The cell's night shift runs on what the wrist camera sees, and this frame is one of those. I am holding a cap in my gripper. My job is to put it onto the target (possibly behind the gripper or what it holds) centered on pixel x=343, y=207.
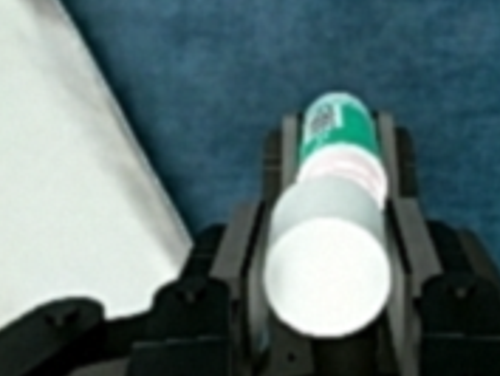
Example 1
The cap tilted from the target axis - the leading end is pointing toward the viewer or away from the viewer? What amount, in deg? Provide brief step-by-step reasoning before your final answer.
Leading end at (327, 227)
20 mm back along its center line: (327, 269)
If it were straight, that would be at (328, 266)
The difference has a component of 2.6 px away from the viewer
At about 4.65 px/mm, that's 2.6 / 4.65 = 0.6 mm
Its back end leans asin(0.6 / 20) = 2° that way, so its leading end points toward the viewer
Answer: 2 deg toward
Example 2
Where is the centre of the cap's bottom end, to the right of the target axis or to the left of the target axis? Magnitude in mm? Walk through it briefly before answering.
Leading end at (327, 227), target at (343, 207)
Gap along the axis ≈ 24.5 mm
Pushed straight on, it lands at (326, 191)
Its miss has a component of 15.6 px to the left
Scale that way ≈ 3.78 px/mm
Offset = 15.6 / 3.78 = 4.1 mm
Answer: 4.1 mm left
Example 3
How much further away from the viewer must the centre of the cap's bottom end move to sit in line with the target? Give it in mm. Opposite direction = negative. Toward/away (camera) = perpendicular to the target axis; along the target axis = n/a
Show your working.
Leading end at (327, 227), target at (343, 207)
Gap along the axis ≈ 24.5 mm
Pushed straight on, it lands at (326, 191)
Its miss has a component of 17.7 px toward the viewer
Scale that way ≈ 3.62 px/mm
Offset = 17.7 / 3.62 = 4.9 mm
Answer: 4.9
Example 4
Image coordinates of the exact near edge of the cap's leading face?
(324, 173)
